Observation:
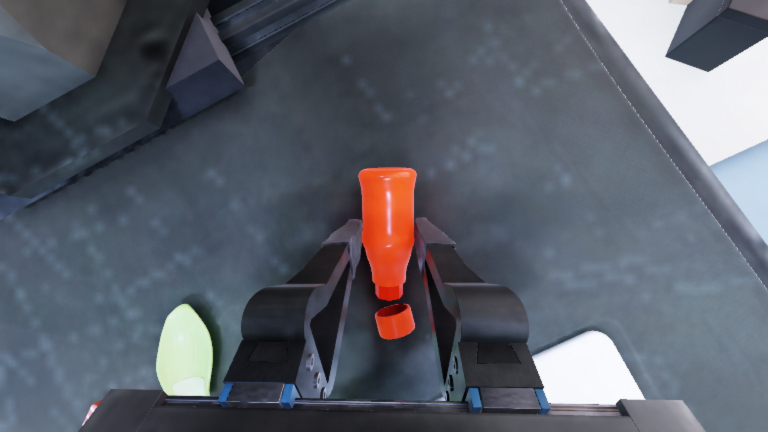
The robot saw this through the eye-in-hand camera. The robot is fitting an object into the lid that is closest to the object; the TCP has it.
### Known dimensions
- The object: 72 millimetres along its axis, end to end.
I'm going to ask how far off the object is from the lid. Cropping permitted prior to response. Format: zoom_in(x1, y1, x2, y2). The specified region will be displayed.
zoom_in(290, 190, 460, 360)
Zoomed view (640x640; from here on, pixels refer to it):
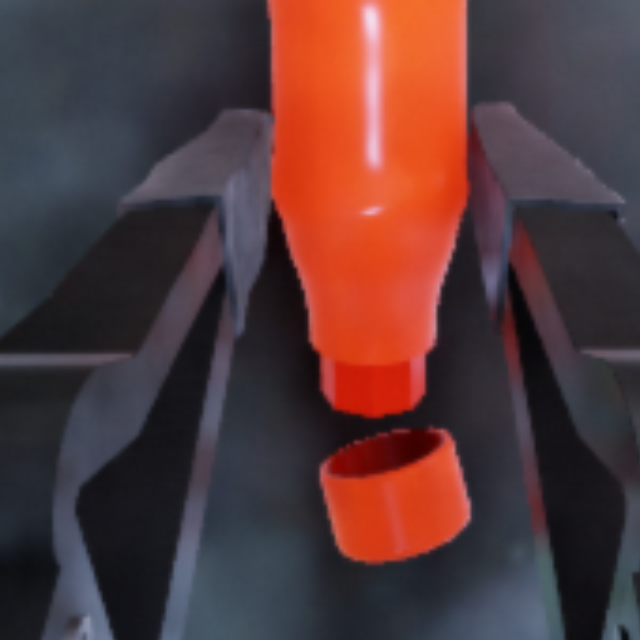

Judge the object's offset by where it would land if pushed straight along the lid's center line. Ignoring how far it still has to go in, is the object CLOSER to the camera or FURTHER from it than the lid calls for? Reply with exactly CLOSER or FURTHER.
FURTHER

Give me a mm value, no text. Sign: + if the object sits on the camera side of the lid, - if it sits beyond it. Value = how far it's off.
-5.7

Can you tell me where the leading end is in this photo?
(373, 391)

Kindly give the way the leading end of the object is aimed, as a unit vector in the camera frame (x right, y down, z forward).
[0.02, 0.97, 0.22]

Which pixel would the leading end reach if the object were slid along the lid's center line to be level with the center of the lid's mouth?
(386, 440)

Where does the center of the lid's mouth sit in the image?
(385, 452)

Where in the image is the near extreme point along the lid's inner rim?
(389, 471)

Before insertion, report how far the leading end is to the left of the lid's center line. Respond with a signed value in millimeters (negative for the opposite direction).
-0.7

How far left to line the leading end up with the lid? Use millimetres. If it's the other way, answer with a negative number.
0.7

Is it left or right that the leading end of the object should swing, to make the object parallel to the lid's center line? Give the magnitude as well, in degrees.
12 degrees right

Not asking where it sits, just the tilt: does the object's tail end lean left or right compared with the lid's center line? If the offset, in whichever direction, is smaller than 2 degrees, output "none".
right

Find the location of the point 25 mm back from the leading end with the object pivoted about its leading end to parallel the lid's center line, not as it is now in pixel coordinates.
(333, 233)

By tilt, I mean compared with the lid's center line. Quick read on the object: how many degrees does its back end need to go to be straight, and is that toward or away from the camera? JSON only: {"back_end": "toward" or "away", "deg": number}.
{"back_end": "away", "deg": 15}

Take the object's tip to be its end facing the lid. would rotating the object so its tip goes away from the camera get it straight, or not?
no

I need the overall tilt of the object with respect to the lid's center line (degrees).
19
